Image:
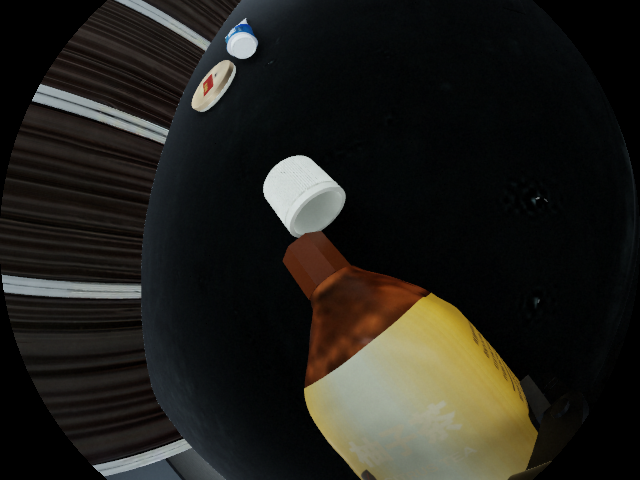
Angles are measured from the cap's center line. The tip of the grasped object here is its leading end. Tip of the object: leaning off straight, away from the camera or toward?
Away

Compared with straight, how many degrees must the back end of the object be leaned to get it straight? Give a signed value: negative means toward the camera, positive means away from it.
+6°

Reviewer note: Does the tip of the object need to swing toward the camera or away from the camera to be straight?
The tip needs to swing 6° toward the camera.

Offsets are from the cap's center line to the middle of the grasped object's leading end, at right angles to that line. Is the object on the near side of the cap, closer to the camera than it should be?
No

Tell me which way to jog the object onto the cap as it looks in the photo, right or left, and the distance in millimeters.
Right, 14.7 millimeters
